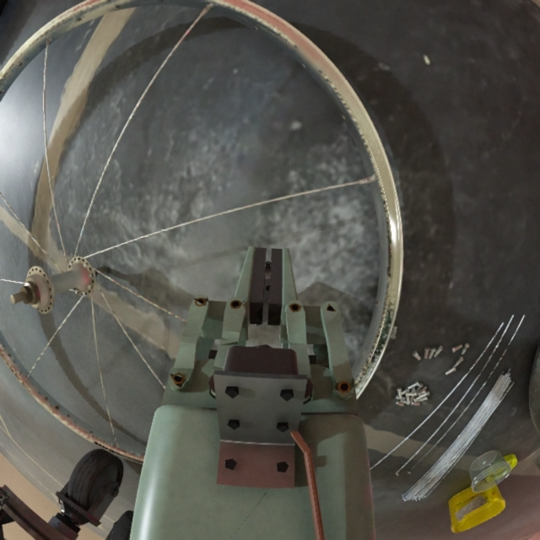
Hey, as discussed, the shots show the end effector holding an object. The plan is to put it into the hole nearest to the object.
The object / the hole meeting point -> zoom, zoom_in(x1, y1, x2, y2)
zoom_in(230, 220, 330, 320)
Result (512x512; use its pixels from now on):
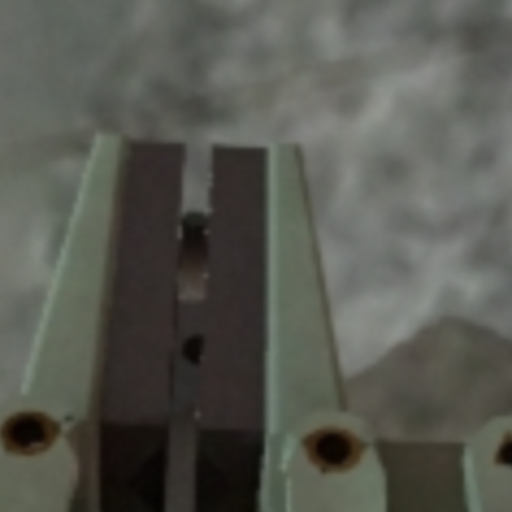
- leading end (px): (190, 290)
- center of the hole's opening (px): (203, 350)
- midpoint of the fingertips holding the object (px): (195, 213)
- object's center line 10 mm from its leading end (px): (193, 237)
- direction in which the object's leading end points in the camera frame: [-0.05, 0.76, 0.65]
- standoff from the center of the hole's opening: 16 mm
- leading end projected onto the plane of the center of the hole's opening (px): (183, 367)
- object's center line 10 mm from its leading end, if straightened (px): (195, 238)
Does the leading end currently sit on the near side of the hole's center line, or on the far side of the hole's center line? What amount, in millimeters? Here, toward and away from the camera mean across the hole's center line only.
near side, 4 mm
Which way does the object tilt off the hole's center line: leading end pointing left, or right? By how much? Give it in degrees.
right, 1.3°
